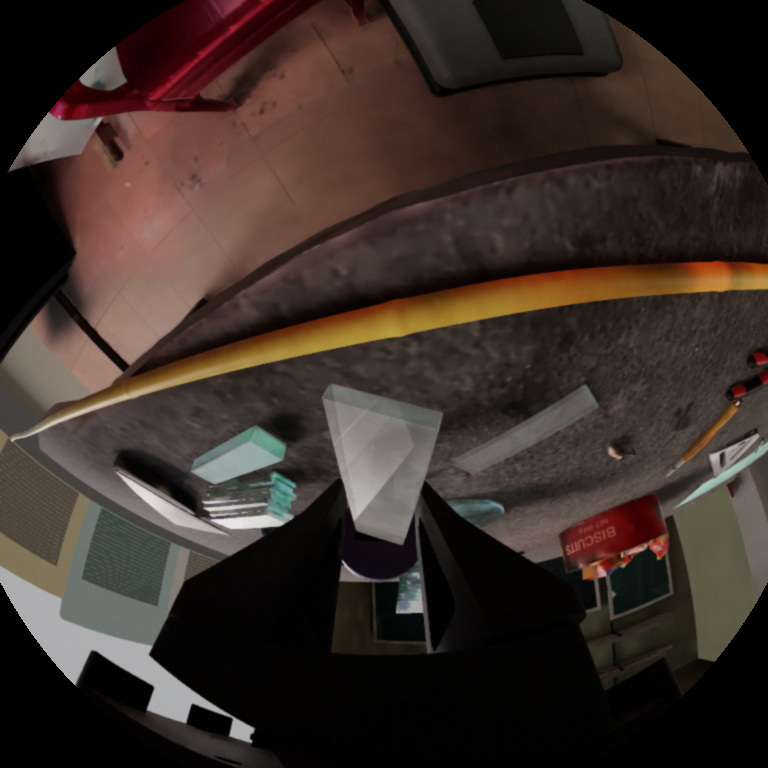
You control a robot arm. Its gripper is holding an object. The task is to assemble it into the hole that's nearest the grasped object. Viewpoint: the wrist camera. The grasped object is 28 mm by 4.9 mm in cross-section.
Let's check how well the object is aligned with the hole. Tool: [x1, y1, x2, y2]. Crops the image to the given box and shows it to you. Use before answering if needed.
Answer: [340, 440, 460, 560]
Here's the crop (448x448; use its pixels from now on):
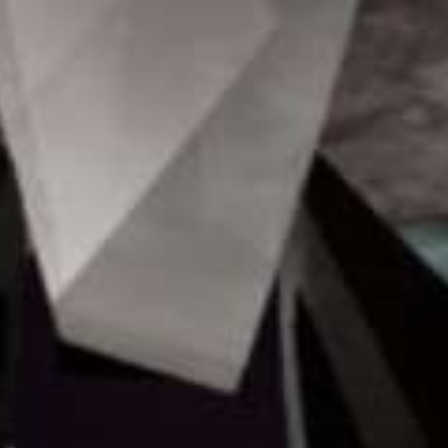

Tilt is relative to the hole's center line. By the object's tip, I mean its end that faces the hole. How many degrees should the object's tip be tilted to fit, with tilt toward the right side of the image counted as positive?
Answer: -3°

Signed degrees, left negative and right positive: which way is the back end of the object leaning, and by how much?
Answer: -3°

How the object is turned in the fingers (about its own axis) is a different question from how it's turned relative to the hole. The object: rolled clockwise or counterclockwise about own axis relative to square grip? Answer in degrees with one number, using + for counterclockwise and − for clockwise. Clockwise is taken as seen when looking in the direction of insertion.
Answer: -18

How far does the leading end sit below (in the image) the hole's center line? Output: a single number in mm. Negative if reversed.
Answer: 0

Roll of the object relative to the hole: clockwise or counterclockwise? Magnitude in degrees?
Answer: Clockwise, 17°

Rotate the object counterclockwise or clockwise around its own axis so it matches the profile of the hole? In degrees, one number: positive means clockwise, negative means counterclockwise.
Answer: -17

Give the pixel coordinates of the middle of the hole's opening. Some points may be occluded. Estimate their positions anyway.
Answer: [150, 358]

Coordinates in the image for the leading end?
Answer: [151, 353]

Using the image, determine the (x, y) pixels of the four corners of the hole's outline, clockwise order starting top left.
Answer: [56, 335], [245, 342], [245, 379], [54, 372]

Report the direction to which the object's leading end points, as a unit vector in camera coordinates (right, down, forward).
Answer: [-0.01, 0.68, 0.73]

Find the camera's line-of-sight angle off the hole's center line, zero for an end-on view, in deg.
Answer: 14°

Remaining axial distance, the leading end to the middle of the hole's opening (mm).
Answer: Unclear from nearly end-on: roughly 0 to 5 mm. A side view would help.

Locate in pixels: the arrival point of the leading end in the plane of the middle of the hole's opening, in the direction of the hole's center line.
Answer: [150, 357]

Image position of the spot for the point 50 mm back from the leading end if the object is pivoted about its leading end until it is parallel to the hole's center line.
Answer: [178, 250]
